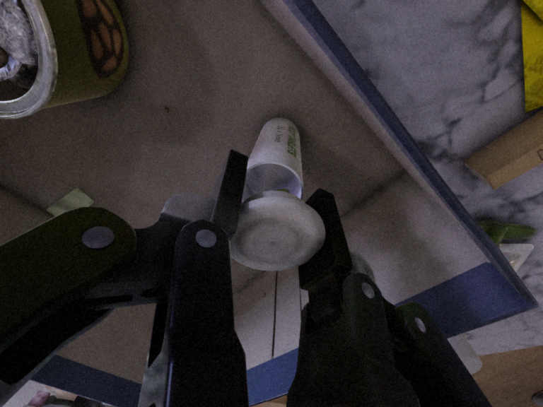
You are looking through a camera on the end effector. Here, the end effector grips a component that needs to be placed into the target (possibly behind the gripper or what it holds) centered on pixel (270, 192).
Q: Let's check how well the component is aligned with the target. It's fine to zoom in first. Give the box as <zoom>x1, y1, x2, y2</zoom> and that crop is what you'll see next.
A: <zoom>200, 130, 330, 260</zoom>
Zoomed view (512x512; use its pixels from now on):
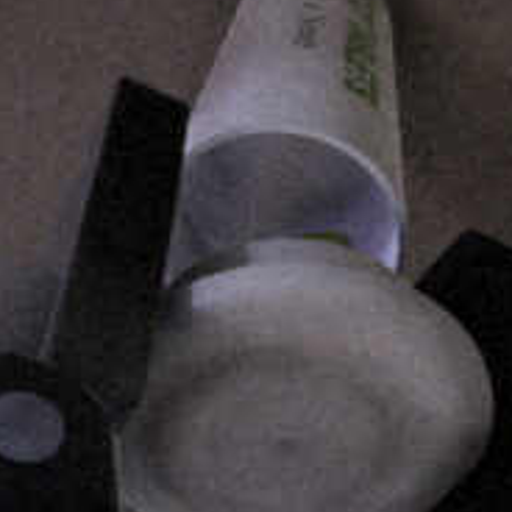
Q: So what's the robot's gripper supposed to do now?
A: Tilt the component's rear end 6.7° left and 6.6° toward the camera, pivoting on its leading end. Shift the component 2.7 mm left and 0.7 mm away from the camera. Then push it straight in.
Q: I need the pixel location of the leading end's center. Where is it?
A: (287,353)
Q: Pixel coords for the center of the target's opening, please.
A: (277,244)
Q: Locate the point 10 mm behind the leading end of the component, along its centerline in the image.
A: (290,433)
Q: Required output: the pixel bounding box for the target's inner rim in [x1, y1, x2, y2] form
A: [157, 131, 399, 342]
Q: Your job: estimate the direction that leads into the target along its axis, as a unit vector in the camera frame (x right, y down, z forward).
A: [0.08, -0.54, 0.84]
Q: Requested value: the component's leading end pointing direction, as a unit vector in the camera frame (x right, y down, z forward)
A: [-0.02, -0.64, 0.77]
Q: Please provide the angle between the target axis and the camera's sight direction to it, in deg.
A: 30.3°
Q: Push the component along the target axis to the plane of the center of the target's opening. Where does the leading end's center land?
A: (301,242)
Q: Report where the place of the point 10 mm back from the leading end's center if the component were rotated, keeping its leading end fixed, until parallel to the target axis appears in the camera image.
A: (278,423)
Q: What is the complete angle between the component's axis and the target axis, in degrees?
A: 9.4°
